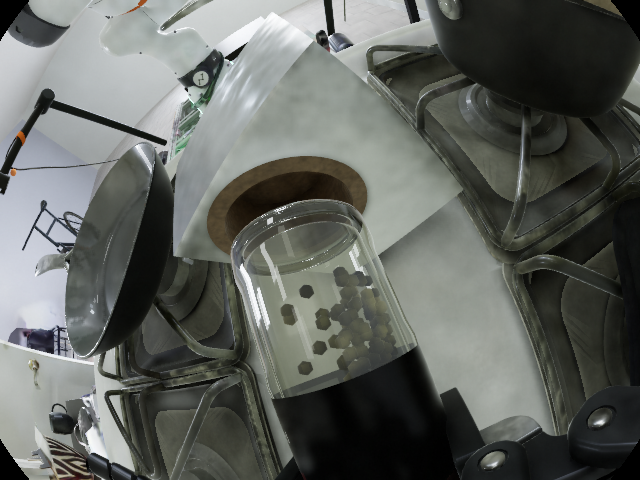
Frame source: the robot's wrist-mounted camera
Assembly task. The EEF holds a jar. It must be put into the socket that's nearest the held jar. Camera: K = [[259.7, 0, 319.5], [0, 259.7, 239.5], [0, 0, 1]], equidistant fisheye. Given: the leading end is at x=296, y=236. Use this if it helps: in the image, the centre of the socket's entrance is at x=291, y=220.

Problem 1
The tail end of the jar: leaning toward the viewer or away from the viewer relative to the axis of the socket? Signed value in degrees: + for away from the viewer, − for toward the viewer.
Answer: +4.8

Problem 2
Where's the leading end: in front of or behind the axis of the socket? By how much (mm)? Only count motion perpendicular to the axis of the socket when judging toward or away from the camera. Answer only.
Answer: in front, 5 mm

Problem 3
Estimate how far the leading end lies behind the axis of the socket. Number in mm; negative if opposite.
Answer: -5

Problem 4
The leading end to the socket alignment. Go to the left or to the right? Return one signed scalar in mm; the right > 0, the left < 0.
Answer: 0

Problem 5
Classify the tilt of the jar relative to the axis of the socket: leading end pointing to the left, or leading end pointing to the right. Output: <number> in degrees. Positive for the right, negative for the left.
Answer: -0.9

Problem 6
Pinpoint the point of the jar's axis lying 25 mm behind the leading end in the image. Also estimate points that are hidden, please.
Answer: x=322, y=308

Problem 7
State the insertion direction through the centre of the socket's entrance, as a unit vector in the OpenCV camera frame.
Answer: [-0.31, -0.81, 0.49]

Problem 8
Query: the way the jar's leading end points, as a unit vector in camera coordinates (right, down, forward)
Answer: [-0.34, -0.85, 0.41]

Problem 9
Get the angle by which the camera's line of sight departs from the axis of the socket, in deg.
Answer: 54.5°

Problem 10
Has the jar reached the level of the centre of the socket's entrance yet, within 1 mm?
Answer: no

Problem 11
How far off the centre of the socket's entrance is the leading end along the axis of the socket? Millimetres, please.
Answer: 10 mm

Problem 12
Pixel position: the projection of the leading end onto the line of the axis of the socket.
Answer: x=299, y=243

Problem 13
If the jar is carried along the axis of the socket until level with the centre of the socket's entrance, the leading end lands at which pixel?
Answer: x=288, y=212
